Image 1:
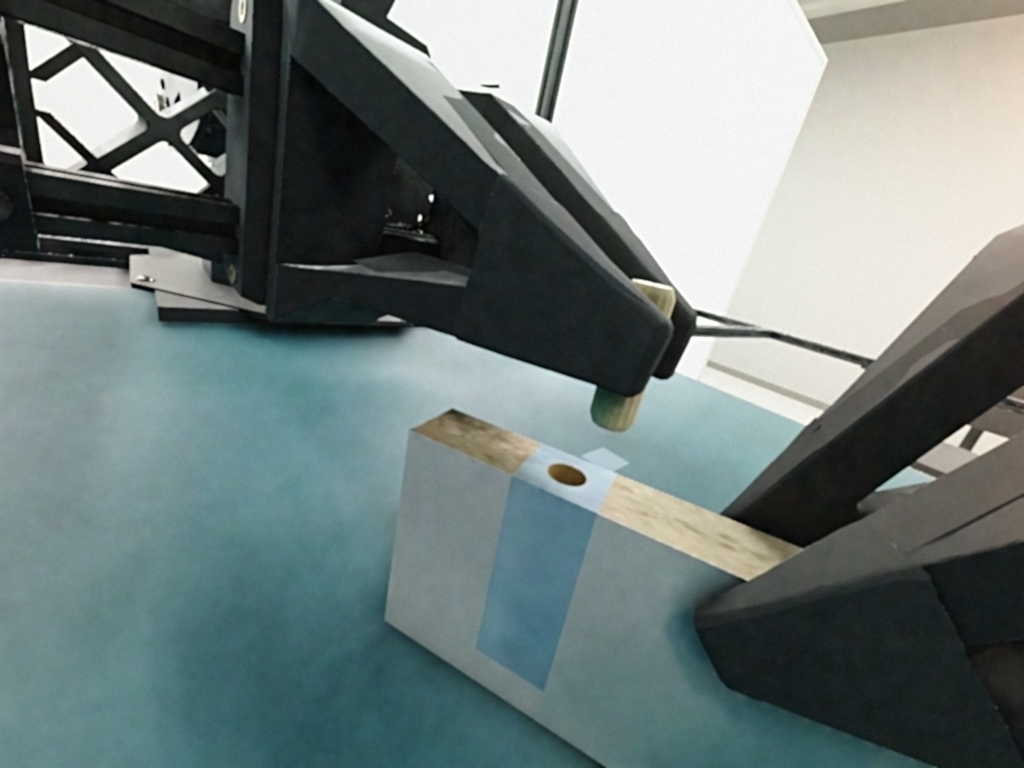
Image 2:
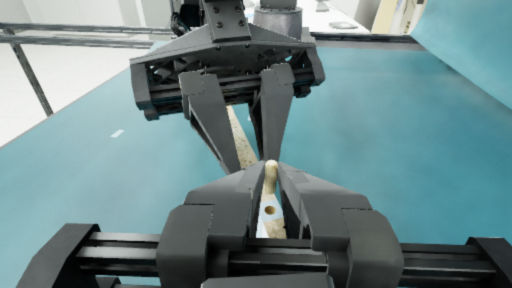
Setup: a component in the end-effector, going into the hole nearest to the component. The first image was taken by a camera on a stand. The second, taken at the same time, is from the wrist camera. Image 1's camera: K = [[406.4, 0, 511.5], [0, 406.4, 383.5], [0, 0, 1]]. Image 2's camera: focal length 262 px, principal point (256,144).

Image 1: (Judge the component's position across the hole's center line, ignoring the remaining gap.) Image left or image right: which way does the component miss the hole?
Image right

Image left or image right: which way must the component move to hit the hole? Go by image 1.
Image left

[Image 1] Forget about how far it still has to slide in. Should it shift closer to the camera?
No

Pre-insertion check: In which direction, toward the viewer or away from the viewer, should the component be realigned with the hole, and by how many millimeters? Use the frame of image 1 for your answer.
Away from the viewer, 1.9 mm
